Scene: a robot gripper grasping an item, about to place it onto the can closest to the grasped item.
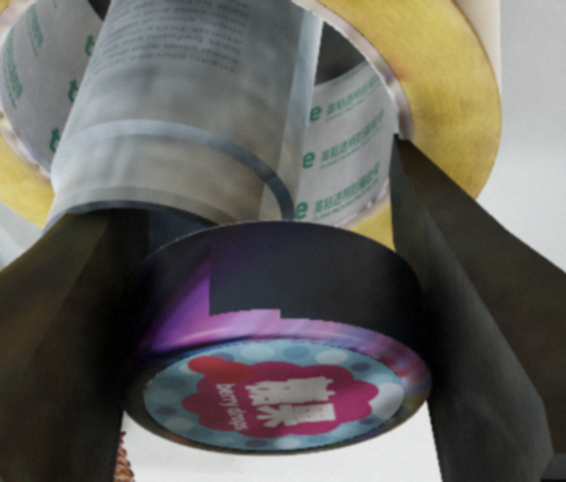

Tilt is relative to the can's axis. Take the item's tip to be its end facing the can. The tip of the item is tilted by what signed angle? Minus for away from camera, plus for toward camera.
-3°
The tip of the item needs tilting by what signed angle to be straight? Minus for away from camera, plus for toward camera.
+3°
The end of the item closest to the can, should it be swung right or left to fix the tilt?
It should be swung right.
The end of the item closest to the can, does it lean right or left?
It leans left.
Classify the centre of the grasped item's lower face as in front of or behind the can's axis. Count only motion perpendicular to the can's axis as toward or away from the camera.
in front
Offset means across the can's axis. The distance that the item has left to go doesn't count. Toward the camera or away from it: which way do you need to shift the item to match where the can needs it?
Away
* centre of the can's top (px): (156, 269)
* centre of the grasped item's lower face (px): (271, 306)
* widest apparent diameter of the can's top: 234 px
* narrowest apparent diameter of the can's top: 115 px
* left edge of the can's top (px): (39, 246)
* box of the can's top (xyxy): [40, 199, 271, 325]
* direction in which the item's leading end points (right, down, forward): [-0.02, -0.82, 0.57]
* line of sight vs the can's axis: 60°
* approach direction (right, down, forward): [0.14, -0.83, 0.54]
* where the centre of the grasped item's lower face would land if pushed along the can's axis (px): (275, 282)
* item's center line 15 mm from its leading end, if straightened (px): (258, 389)
